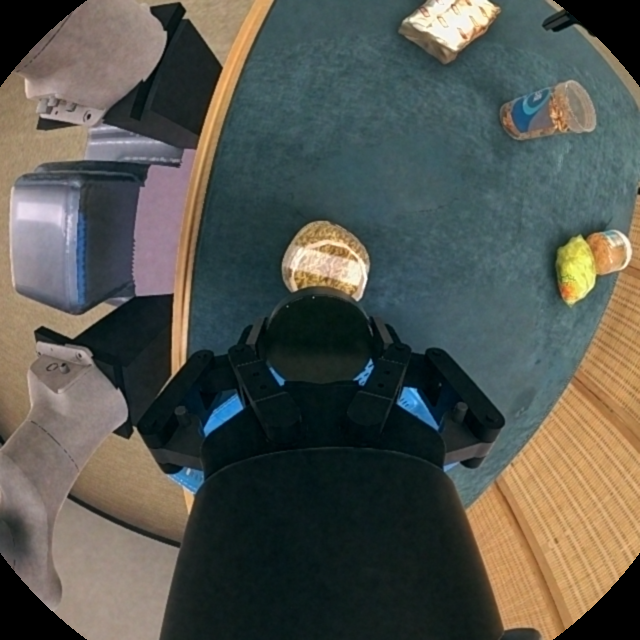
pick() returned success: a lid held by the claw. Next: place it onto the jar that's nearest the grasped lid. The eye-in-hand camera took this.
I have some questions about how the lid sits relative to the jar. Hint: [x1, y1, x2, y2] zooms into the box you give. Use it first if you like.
[220, 210, 420, 410]
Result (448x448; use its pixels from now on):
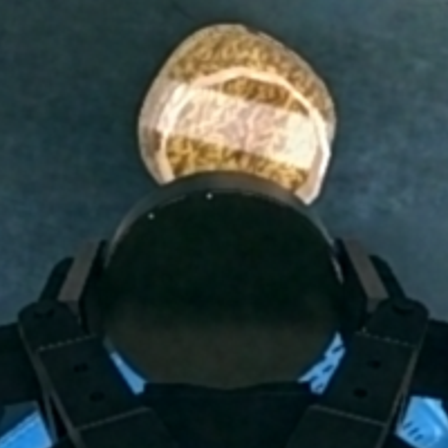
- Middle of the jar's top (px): (244, 156)
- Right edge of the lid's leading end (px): (333, 262)
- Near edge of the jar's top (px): (232, 72)
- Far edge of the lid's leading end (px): (236, 369)
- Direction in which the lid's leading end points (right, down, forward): [-0.02, -0.41, 0.91]
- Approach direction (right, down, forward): [-0.04, -0.40, 0.92]

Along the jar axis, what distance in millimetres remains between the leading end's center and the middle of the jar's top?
Hard to tell from this far: about 26 to 48 mm. A closer look would help.
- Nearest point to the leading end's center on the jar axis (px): (255, 199)
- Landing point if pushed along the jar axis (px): (217, 221)

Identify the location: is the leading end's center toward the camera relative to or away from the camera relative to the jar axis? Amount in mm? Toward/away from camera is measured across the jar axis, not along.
21.6 mm away

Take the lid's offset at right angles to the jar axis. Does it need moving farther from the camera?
No.

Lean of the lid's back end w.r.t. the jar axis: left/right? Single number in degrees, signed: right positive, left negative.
-1
